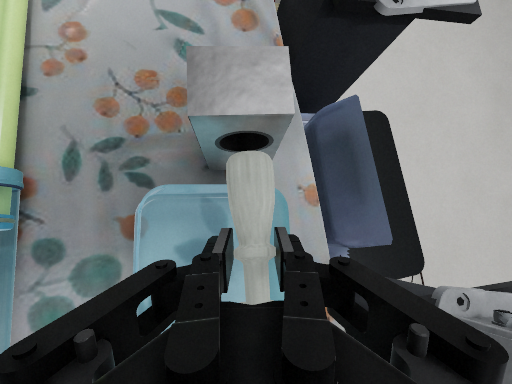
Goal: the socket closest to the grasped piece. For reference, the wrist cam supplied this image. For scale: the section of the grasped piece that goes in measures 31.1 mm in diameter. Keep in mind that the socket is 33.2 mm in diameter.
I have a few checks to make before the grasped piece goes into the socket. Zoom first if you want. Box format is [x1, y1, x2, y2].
[130, 50, 390, 310]
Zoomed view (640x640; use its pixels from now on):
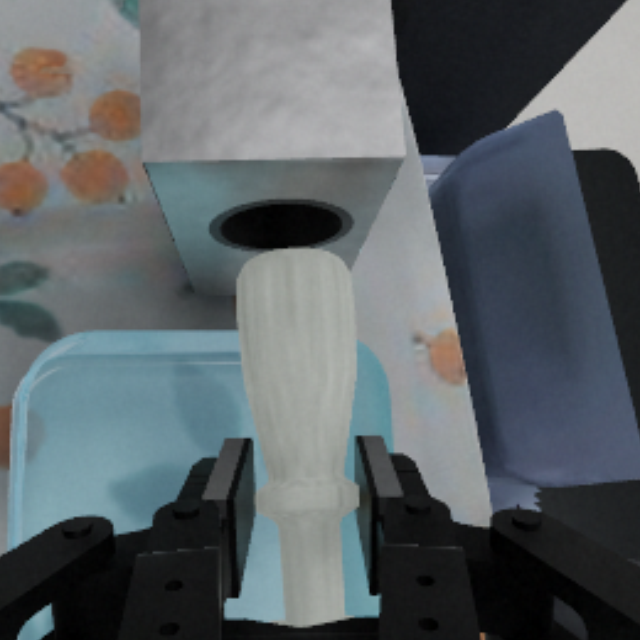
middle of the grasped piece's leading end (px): (293, 266)
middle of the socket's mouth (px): (281, 228)
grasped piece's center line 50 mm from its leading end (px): (304, 453)
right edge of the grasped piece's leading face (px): (344, 263)
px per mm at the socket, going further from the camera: 1.4
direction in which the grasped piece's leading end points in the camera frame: [-0.07, -0.97, 0.23]

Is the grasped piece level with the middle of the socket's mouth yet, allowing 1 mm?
no
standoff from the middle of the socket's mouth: 11 mm
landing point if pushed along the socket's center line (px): (290, 228)

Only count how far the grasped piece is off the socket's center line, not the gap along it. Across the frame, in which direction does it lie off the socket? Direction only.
right

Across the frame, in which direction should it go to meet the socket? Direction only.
left

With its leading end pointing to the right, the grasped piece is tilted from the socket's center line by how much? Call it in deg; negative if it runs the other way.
0

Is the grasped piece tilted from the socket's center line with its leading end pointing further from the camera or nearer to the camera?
further

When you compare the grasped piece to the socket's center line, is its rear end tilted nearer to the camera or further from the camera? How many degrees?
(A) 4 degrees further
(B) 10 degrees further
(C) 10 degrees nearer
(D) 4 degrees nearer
D
